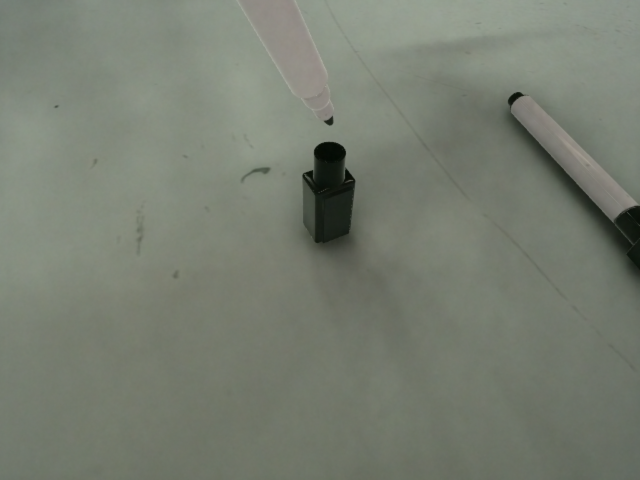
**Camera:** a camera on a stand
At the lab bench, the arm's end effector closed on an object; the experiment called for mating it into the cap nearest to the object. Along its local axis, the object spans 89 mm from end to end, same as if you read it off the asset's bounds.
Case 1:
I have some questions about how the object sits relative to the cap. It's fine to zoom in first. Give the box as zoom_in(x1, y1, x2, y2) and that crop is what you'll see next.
zoom_in(220, 0, 420, 200)
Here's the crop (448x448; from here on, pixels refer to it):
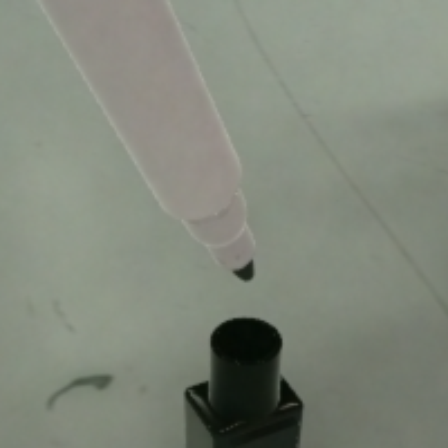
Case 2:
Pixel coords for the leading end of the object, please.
(247, 275)
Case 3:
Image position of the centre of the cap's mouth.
(246, 340)
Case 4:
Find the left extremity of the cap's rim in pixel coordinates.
(216, 339)
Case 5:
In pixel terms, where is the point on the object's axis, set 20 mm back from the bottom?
(193, 171)
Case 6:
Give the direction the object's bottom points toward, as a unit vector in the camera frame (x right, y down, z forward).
[0.29, 0.28, 0.91]
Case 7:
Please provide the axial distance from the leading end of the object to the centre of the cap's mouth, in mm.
9.9
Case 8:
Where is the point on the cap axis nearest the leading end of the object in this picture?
(249, 275)
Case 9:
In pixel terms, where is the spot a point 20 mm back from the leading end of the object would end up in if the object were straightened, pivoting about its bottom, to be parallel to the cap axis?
(254, 115)
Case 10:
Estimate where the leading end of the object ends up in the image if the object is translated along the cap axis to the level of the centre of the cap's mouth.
(244, 340)
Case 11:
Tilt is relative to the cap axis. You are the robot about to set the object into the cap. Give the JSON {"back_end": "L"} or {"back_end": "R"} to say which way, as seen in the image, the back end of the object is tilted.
{"back_end": "L"}
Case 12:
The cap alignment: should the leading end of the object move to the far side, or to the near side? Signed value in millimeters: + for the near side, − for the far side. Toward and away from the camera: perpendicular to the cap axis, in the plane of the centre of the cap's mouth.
0.0
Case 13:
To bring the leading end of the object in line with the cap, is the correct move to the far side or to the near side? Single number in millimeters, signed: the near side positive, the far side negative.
0.0
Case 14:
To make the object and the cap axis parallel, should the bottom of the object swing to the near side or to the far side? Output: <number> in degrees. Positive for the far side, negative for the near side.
-21
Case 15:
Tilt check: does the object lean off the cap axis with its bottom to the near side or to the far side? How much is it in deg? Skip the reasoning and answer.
21° to the far side
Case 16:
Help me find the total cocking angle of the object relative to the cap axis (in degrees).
27
